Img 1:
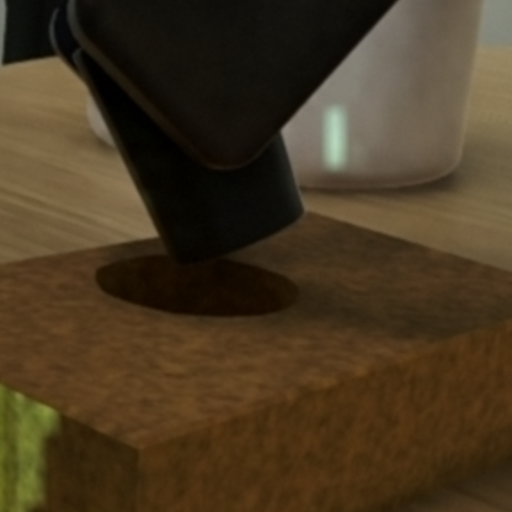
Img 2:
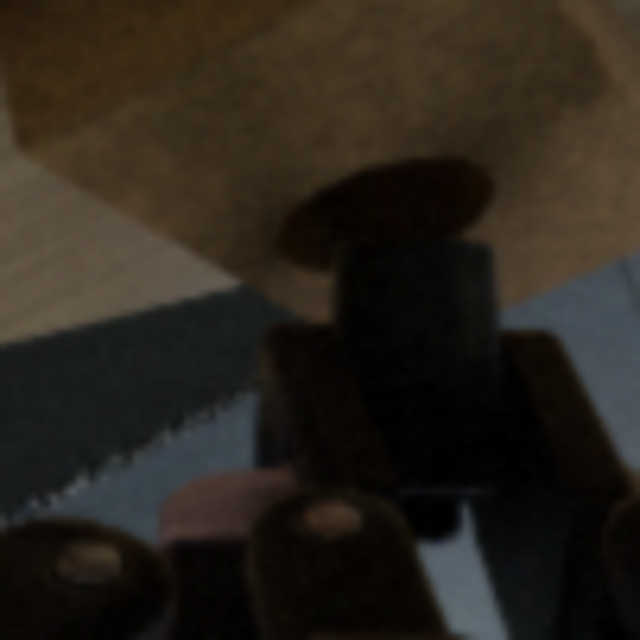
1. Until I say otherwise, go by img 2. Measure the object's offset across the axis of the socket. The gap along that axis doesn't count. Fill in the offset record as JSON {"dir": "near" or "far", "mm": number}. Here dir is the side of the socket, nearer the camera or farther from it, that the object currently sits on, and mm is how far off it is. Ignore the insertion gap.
{"dir": "near", "mm": 4}
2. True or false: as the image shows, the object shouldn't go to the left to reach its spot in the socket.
False
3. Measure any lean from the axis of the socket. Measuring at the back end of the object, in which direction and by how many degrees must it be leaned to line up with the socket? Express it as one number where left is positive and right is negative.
-18°
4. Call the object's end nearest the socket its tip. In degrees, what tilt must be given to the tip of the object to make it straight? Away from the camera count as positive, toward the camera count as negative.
+20°
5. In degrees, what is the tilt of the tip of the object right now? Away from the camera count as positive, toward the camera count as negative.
-20°
